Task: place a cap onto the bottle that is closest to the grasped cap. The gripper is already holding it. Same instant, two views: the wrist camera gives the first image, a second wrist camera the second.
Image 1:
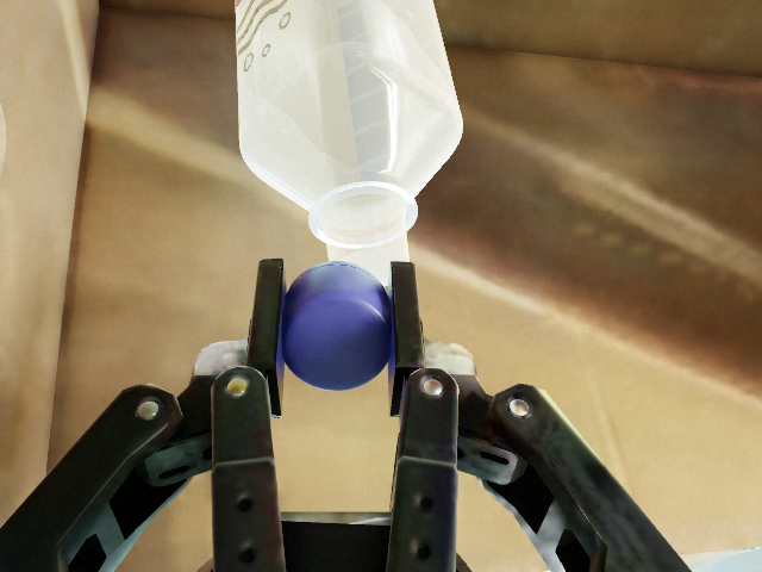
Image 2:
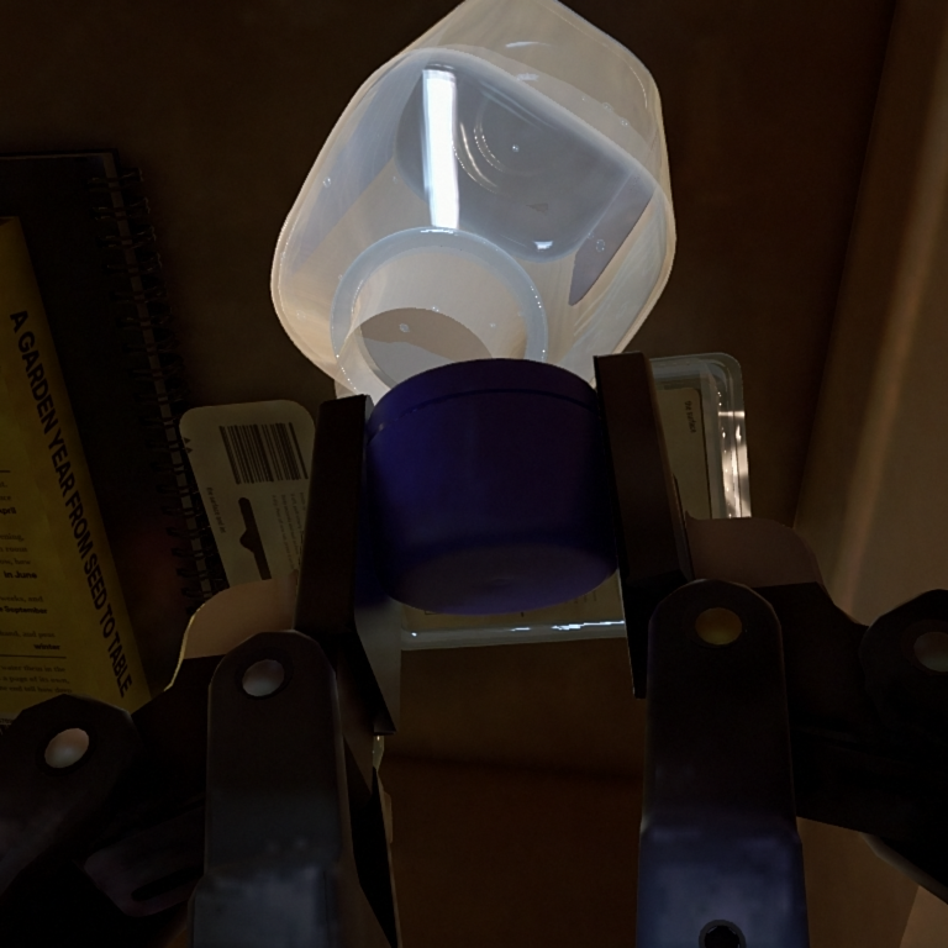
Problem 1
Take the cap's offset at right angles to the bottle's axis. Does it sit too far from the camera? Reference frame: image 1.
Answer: No.
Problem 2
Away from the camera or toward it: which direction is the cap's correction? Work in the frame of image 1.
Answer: Away from the camera.
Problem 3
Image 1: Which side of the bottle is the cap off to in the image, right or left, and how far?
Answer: Left, 10.8 mm
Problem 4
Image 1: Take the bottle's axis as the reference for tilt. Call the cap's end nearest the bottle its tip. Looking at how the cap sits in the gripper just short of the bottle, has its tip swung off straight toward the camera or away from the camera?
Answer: Its tip has swung 37° away from the camera.
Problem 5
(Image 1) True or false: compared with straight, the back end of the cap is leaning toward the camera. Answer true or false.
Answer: true
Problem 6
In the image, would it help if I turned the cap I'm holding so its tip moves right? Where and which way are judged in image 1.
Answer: No
